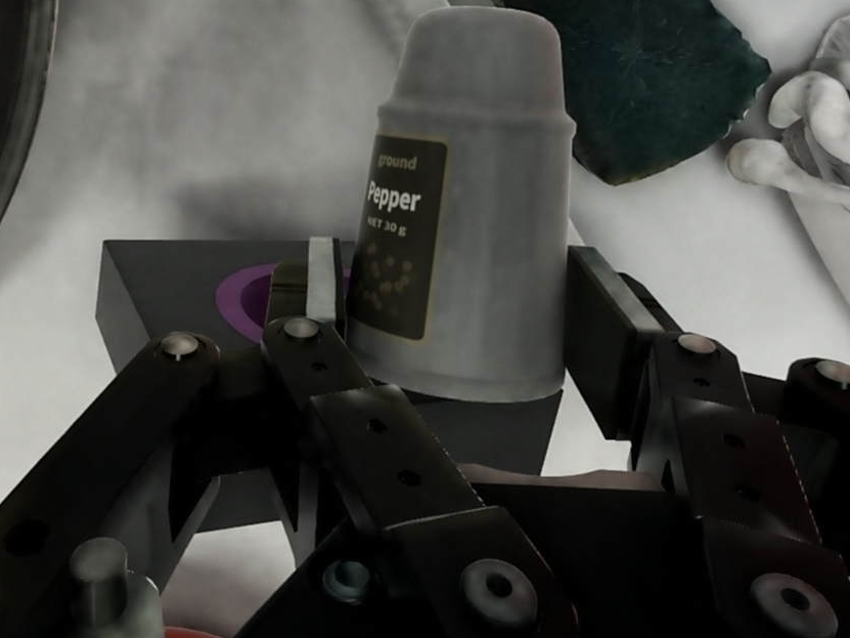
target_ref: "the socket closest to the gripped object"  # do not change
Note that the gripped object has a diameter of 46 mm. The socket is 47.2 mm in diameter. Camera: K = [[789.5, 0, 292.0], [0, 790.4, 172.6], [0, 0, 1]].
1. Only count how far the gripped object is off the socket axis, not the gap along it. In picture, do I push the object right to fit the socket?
No

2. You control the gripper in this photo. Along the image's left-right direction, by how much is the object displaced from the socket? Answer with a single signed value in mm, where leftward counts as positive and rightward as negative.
-26.0 mm

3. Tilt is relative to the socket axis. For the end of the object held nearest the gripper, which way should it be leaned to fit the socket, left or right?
right

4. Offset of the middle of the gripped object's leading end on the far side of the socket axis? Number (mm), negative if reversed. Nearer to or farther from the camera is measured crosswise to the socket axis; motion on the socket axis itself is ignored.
-25.1

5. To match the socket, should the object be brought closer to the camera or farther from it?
Farther

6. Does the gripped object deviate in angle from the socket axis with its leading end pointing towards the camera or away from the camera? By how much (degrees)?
Towards, 9 degrees

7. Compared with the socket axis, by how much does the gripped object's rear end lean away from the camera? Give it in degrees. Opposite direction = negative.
9

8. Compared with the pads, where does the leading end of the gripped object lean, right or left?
Left
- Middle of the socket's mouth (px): x=336, y=310
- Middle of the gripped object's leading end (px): x=446, y=360
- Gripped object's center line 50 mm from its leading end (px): x=473, y=117
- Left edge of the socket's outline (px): x=243, y=288
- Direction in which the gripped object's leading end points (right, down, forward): [-0.09, 0.99, 0.08]
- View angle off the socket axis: 66 degrees
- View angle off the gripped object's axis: 73 degrees
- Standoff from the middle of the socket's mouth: 5.7 mm
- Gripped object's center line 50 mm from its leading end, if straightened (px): x=501, y=124
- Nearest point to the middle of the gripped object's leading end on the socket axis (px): x=340, y=288
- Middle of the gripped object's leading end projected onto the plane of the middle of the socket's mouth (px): x=441, y=385
